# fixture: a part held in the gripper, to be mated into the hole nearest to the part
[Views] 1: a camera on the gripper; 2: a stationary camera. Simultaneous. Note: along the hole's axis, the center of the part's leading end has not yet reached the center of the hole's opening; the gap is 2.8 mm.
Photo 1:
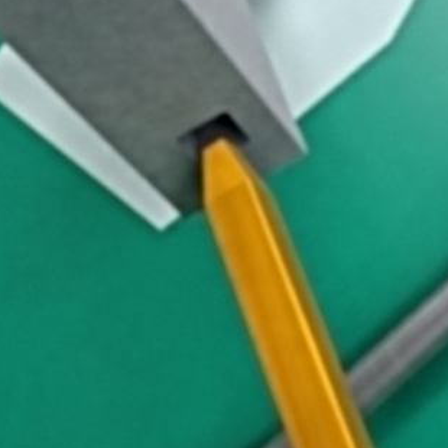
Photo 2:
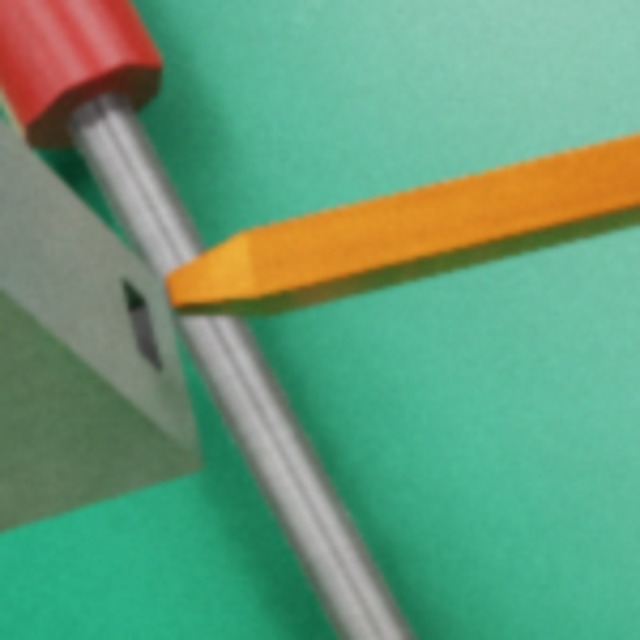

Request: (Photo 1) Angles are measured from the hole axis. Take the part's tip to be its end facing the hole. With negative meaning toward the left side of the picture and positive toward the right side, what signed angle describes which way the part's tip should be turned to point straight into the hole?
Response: +2°
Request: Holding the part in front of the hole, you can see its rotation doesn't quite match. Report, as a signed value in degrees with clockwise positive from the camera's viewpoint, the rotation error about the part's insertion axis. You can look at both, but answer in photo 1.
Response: -5 degrees
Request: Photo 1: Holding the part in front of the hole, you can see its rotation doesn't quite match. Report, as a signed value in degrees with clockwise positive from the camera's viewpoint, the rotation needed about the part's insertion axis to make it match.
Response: +5 degrees
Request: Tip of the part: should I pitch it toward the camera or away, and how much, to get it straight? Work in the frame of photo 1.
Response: Away, 8°
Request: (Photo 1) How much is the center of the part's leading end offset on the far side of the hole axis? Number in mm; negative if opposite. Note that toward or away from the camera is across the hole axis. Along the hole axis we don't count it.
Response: -2
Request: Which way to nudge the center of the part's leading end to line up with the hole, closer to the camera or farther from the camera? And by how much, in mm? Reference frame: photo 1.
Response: Farther, 2 mm
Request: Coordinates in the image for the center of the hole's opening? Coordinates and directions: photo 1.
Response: [213, 139]
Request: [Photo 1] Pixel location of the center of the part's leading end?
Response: [218, 147]
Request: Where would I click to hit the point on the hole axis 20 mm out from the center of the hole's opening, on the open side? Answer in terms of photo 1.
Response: [271, 306]
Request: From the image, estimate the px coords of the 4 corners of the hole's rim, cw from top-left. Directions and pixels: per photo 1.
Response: [174, 138], [226, 110], [251, 140], [201, 167]
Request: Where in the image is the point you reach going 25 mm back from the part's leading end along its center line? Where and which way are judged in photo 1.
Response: [308, 383]
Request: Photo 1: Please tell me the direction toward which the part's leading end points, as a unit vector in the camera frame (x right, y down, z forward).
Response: [-0.34, -0.80, 0.50]
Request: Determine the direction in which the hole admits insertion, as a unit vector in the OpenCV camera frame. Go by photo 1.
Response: [-0.30, -0.73, 0.62]
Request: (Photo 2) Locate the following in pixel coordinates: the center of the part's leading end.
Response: [169, 296]
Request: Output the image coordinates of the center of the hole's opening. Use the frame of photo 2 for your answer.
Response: [142, 325]
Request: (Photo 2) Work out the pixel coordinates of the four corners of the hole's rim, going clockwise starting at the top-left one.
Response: [120, 274], [146, 300], [164, 375], [138, 352]
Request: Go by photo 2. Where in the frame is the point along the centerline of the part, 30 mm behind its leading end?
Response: [598, 190]
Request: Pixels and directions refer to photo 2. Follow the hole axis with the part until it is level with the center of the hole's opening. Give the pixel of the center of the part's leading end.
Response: [131, 308]
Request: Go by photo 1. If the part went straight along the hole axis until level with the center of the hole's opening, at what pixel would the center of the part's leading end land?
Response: [210, 126]
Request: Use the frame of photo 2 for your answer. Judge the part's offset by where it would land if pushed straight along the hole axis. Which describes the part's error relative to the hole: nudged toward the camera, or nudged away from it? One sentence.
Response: It's nudged toward the camera.
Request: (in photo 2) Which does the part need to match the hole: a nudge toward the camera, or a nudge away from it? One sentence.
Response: It needs a nudge away from the camera.
